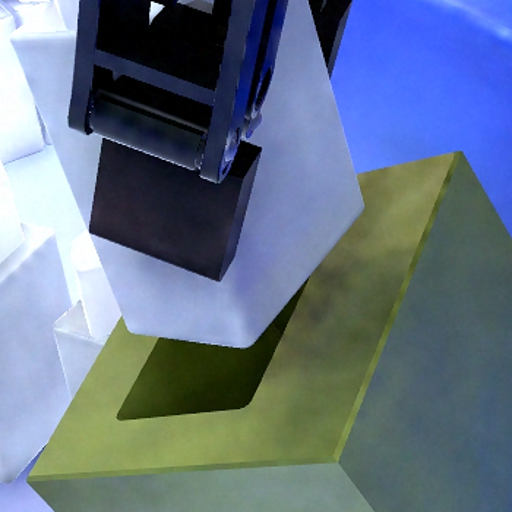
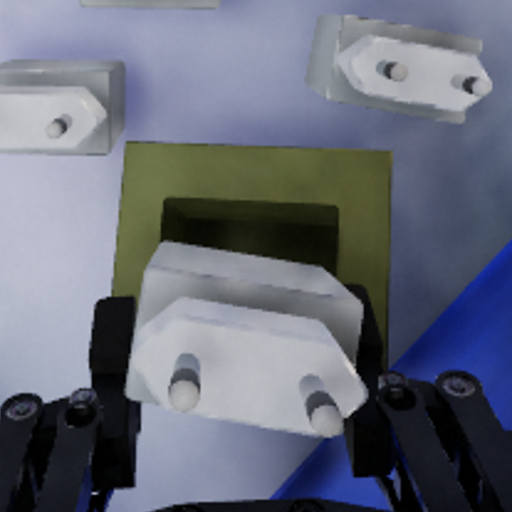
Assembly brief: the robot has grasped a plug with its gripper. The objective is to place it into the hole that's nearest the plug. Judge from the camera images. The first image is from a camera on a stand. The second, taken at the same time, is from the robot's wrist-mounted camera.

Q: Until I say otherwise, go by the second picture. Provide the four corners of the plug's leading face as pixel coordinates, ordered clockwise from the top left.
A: (160, 239), (326, 267), (310, 370), (143, 341)
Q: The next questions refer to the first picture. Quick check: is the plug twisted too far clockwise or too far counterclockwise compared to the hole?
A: clockwise
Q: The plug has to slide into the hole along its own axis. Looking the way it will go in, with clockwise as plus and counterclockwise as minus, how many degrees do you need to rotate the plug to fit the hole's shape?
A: -6.0°
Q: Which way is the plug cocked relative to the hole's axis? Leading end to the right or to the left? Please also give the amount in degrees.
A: 14.6° left
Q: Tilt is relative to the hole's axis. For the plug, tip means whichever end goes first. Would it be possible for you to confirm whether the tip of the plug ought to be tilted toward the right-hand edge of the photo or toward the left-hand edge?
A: It ought to be tilted toward the right-hand edge.
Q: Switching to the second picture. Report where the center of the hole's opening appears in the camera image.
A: (246, 258)
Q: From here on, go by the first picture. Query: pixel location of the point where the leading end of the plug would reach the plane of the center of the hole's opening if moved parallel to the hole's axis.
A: (280, 312)
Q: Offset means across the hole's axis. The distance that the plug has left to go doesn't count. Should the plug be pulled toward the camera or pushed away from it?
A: pushed
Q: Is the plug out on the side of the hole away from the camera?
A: No
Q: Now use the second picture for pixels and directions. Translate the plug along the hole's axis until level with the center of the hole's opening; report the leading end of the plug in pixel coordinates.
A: (239, 307)
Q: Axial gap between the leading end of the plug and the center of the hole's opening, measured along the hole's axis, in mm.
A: 9.3 mm
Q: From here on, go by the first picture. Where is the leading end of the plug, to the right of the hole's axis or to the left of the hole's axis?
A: right
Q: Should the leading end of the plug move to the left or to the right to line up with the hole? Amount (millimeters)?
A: 7.2 mm left
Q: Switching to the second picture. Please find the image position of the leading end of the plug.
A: (234, 304)
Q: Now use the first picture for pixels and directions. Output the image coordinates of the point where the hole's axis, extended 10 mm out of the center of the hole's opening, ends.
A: (195, 273)
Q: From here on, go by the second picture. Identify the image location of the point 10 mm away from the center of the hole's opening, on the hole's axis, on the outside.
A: (241, 253)
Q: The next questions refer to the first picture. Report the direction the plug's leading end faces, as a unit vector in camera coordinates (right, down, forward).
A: [0.28, 0.81, 0.51]
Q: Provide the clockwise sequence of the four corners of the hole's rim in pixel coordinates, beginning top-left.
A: (211, 242), (338, 216), (248, 408), (112, 421)
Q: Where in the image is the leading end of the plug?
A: (250, 270)
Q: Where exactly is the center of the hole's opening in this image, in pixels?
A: (227, 316)
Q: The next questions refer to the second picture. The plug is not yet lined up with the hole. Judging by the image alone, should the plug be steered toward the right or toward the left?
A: Toward the right
